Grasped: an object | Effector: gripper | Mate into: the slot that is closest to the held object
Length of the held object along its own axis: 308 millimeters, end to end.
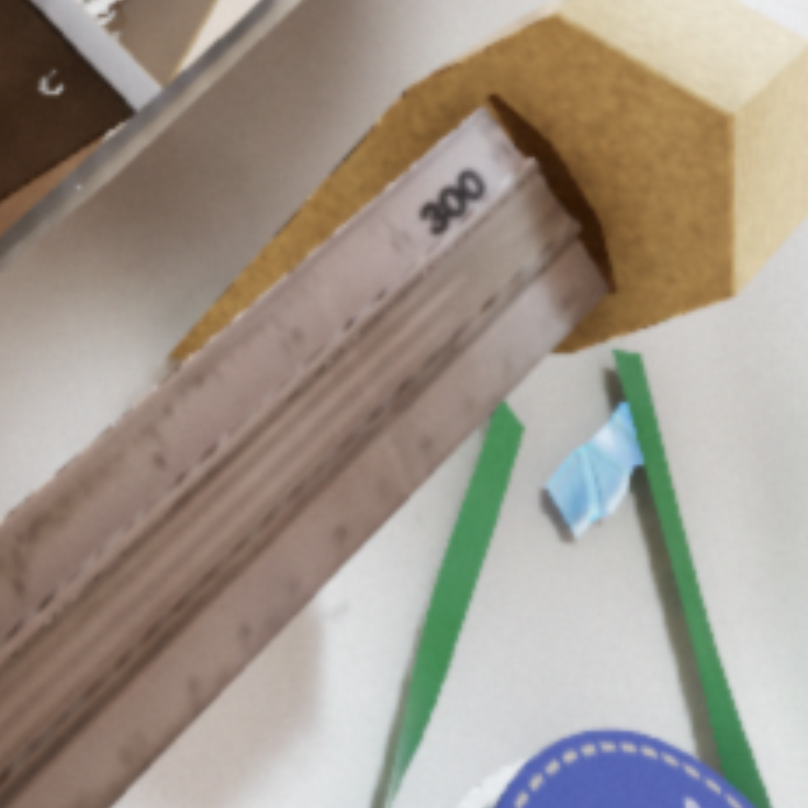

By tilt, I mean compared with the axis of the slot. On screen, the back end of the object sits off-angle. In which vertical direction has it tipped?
Down

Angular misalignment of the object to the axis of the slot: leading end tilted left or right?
right

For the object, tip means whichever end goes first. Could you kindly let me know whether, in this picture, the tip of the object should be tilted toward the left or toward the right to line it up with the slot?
The tip should be tilted toward the left.

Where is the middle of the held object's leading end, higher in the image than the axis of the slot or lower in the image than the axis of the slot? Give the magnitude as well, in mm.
0.5 mm higher
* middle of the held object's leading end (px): (550, 196)
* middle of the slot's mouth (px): (561, 188)
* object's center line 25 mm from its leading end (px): (455, 286)
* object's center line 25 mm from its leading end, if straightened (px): (476, 258)
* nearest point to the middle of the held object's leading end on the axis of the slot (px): (548, 199)
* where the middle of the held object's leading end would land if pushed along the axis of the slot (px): (563, 185)
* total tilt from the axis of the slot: 14°
